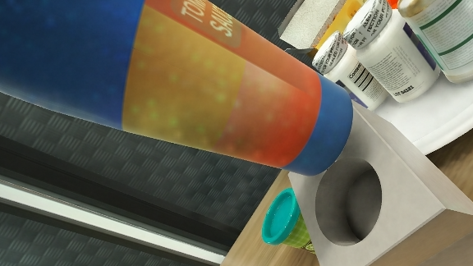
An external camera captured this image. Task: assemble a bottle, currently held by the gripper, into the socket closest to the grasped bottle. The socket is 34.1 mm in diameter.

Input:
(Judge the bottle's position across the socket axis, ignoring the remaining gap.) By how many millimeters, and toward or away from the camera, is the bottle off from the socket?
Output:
6.5 mm away from the camera.
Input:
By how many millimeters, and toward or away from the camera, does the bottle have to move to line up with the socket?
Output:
6.5 mm toward the camera.
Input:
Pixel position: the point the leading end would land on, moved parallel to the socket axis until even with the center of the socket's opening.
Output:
[348, 143]
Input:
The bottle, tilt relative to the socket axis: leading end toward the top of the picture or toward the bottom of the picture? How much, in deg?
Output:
0°
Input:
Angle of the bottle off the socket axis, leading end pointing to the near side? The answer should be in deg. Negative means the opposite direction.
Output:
-1
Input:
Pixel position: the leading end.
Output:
[319, 132]
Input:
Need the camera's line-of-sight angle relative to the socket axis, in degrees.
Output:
44
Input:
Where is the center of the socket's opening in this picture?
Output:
[343, 199]
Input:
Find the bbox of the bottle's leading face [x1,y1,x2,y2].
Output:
[293, 87, 355, 177]
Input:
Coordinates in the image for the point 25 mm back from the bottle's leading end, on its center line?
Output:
[254, 104]
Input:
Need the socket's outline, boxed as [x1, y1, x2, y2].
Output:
[315, 156, 381, 246]
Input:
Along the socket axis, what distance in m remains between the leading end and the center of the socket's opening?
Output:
0.0148 m
